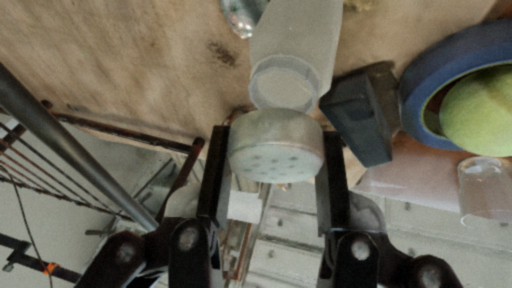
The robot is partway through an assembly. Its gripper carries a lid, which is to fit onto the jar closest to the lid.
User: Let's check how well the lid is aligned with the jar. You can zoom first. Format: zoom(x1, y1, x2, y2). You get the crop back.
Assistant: zoom(210, 0, 400, 190)
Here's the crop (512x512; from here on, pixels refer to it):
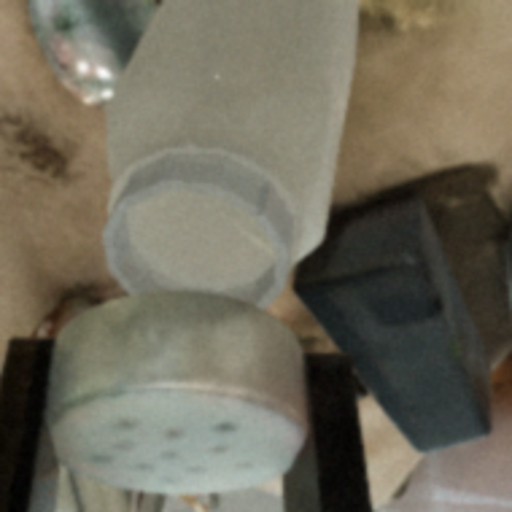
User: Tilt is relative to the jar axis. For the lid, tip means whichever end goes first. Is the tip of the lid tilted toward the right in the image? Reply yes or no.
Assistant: no
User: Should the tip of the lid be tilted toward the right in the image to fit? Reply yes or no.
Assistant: yes
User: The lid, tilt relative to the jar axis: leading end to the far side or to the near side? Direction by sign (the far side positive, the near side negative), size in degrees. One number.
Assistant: -4
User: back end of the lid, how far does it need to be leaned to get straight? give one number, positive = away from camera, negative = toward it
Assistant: -4°
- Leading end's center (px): (174, 363)
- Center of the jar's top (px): (192, 261)
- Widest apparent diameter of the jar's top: 189 px
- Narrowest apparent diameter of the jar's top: 140 px
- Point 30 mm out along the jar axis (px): (152, 387)
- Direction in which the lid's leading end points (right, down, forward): [0.06, -0.86, 0.50]
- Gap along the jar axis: 24.7 mm
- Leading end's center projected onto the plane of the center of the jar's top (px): (204, 262)
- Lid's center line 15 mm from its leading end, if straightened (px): (151, 439)
